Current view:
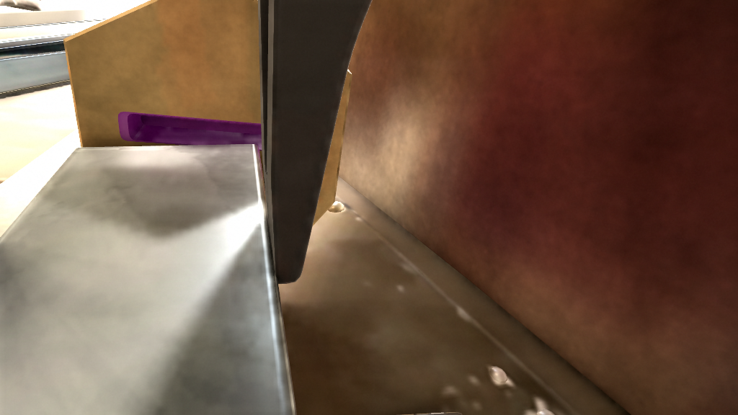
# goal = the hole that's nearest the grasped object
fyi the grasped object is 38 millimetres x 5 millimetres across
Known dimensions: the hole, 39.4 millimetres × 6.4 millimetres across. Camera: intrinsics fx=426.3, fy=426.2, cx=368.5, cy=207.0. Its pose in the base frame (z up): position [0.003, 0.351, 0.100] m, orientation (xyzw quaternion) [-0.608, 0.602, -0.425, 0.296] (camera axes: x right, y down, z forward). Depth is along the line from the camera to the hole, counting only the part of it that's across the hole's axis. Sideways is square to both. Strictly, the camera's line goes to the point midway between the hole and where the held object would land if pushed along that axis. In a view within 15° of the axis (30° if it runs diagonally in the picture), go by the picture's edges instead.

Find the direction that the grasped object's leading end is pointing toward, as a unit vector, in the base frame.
[0.98, 0.18, -0.02]

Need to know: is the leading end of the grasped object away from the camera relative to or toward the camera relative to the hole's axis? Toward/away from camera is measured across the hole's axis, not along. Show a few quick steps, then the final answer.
Leading end at (172, 156), hole at (219, 134)
Gap along the axis ≈ 6.0 mm
Pushed straight in, it lands at (177, 146)
Its miss has a component of 26.7 px away from the camera
Scale that way ≈ 3.87 px/mm
Offset = 26.7 / 3.87 = 6.9 mm
Answer: Away

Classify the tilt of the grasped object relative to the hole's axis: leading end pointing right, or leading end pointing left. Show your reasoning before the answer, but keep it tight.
Leading end at (172, 156)
50 mm back along its center line: (126, 303)
If it were straight, that would be at (96, 309)
The difference has a component of 26.1 px right
At about 8.83 px/mm, that's 26.1 / 8.83 = 3.0 mm
Its rear end leans asin(3.0 / 50) = 3° that way, so its leading end points left
Answer: Left

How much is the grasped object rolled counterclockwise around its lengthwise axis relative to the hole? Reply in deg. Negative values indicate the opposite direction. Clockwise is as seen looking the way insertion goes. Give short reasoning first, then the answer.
Across its leading end, its midline runs from (75, 158) to (259, 153)
Matched to the hole, that would run from (74, 151) to (259, 159)
So it's rolled about 5° counterclockwise
Answer: +5

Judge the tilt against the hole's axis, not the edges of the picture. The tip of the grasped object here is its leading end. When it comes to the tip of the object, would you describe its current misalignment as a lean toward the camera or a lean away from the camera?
Away

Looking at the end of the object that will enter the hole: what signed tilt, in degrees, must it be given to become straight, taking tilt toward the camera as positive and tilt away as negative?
2°

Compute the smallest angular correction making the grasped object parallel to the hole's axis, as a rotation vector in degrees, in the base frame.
[0, -1, -4]

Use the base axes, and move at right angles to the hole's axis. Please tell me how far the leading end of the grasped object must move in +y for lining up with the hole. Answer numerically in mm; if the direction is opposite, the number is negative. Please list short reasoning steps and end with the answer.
Move right ≈ 7.6 mm, along [0.11, -0.93, -0.34]
Move away from the camera ≈ -6.9 mm, along [-0.04, 0.34, -0.94]
y: 7.6 × -0.93 + -6.9 × 0.34 = -9.4 mm
Answer: -9.4

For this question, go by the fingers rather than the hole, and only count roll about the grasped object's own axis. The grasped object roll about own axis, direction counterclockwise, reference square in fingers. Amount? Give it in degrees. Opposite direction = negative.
-1

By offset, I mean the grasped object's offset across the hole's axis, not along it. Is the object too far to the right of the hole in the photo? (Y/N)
N

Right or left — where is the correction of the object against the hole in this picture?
Right
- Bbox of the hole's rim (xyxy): [126, 113, 303, 152]
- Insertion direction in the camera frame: [-0.20, -0.49, 0.85]
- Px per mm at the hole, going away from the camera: 3.9
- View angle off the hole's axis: 21°
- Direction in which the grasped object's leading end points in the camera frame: [-0.27, -0.48, 0.84]
